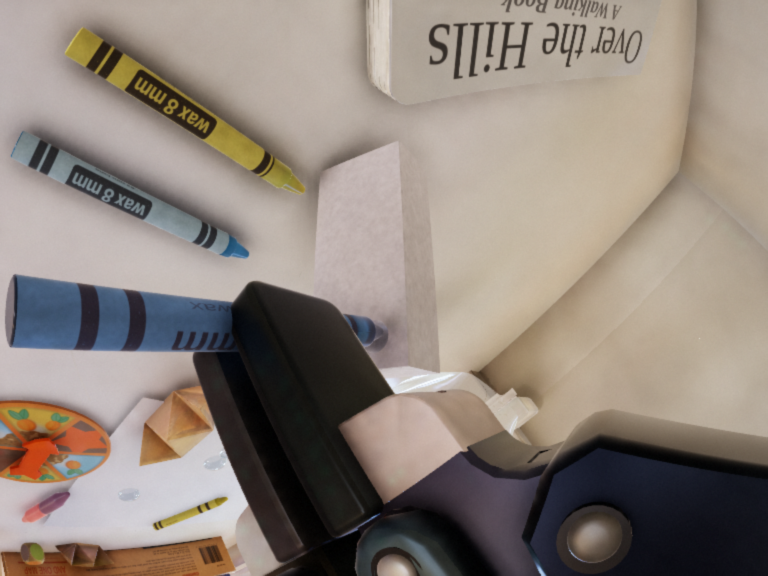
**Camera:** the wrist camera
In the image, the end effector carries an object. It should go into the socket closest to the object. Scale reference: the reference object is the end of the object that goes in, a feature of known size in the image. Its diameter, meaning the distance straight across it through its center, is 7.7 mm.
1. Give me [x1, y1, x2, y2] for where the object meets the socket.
[310, 290, 410, 390]
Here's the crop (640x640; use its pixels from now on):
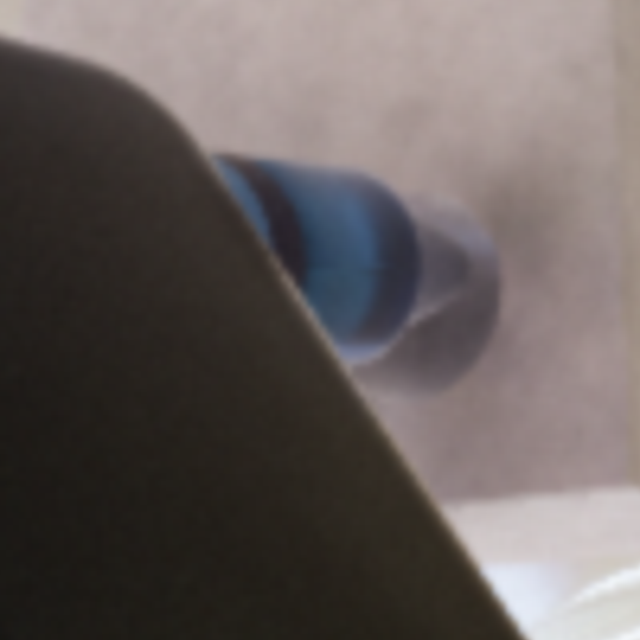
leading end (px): (448, 268)
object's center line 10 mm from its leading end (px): (327, 265)
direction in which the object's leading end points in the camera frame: [0.45, 0.11, 0.88]
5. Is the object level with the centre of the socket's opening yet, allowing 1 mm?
yes
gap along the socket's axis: 0.2 mm
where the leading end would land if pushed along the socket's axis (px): (451, 269)
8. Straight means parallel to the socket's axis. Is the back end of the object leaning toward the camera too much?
Yes
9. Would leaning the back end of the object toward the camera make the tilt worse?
Yes
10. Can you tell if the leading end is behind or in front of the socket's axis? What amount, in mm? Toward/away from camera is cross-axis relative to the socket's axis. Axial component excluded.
1.6 mm in front
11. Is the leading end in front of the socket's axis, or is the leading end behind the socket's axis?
in front
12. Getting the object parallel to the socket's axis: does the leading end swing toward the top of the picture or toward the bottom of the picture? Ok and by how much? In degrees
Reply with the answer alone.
8.5° down
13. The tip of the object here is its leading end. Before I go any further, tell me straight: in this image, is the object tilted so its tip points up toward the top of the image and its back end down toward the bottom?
Yes
